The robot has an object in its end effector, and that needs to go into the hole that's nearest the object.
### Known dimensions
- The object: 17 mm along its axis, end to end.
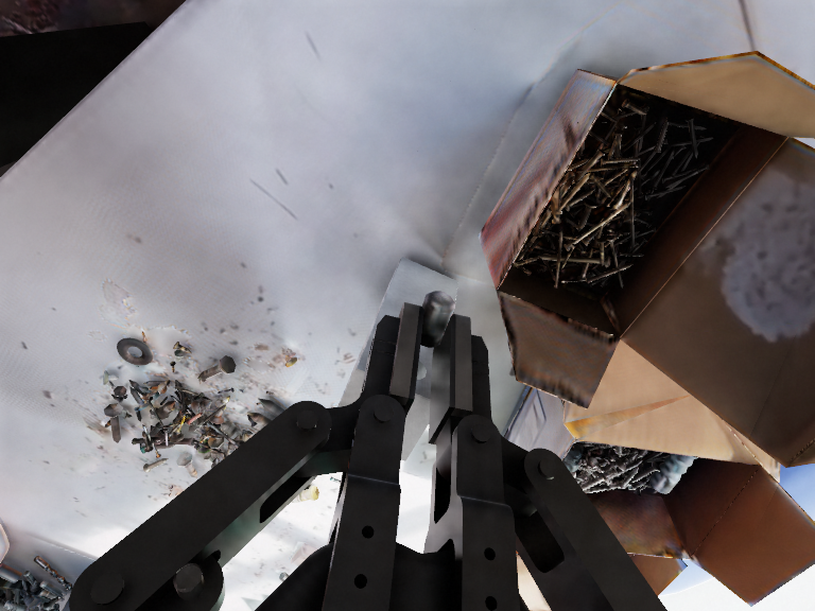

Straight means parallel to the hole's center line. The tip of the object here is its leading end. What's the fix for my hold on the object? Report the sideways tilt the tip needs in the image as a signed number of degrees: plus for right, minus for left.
-6°

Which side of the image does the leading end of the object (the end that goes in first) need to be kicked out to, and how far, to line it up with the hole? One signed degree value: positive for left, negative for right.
6°

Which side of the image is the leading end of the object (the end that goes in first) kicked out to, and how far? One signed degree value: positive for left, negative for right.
-6°

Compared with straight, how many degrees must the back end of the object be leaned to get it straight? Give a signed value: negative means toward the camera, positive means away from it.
+6°

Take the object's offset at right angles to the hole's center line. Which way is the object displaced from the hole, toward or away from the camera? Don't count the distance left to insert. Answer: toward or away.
toward

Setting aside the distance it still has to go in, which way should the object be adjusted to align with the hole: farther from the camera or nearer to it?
Farther

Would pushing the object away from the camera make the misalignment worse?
No
